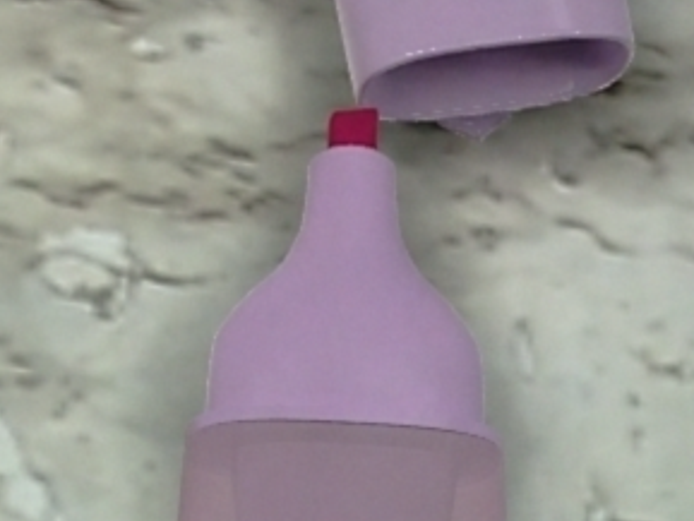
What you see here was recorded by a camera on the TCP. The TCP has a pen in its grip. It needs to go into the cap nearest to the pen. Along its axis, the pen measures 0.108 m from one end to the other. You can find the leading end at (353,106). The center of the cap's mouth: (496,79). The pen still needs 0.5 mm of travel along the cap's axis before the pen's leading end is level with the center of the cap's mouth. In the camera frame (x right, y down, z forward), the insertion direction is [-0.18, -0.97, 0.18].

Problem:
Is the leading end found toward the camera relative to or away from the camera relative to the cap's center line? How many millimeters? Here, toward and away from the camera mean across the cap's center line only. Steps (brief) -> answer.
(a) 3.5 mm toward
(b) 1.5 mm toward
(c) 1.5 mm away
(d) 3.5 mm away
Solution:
Leading end at (353,106), cap at (496,79)
Gap along the axis ≈ 0.5 mm
Pushed straight in, it lands at (352,101)
Its miss has a component of 7.1 px toward the camera
Scale that way ≈ 4.59 px/mm
Offset = 7.1 / 4.59 = 1.5 mm
=> b
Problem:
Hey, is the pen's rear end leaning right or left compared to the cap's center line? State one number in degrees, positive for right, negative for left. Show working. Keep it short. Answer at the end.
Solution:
Leading end at (353,106)
30 mm back along its center line: (345,440)
If it were straight, that would be at (418,452)
The difference has a component of 65.8 px left
At about 12.58 px/mm, that's 65.8 / 12.58 = 5.2 mm
Its rear end leans asin(5.2 / 30) = 10° that way, so its leading end points right
=> -10
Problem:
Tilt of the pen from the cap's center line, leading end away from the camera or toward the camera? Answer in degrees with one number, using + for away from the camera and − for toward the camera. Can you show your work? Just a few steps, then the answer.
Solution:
If it were straight, the pen would be seen about 68° from end-on
It's seen about 58° from end-on
Its rear end leans 68 - 58 = 10° toward the camera, so its leading end points away from the camera
=> 10
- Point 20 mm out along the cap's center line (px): (542,305)
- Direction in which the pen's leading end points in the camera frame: [0.01, -0.94, 0.35]
